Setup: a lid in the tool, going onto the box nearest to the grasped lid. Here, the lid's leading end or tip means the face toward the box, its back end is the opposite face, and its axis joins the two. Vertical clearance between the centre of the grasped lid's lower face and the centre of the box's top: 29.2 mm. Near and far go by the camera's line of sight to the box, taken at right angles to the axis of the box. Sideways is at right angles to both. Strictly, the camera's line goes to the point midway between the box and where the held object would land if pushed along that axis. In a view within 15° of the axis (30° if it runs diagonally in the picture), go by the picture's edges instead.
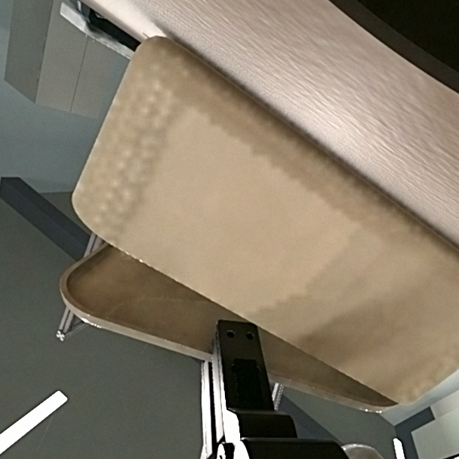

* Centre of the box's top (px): (263, 268)
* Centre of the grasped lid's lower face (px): (239, 296)
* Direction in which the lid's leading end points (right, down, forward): [0.28, -0.82, -0.50]
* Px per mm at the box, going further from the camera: 0.6
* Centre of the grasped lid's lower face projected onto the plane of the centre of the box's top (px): (266, 263)
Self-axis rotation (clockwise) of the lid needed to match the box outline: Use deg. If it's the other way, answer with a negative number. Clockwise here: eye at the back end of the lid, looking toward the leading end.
3
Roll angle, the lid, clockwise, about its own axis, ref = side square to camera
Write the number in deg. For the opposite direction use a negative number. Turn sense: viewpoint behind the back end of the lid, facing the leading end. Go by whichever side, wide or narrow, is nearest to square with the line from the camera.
8
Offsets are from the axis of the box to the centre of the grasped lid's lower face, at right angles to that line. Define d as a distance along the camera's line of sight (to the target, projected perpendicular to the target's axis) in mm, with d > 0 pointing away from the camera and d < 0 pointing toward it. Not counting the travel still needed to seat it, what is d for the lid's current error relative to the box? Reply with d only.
9.8
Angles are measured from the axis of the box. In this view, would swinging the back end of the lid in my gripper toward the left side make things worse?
No
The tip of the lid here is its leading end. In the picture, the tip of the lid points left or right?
left
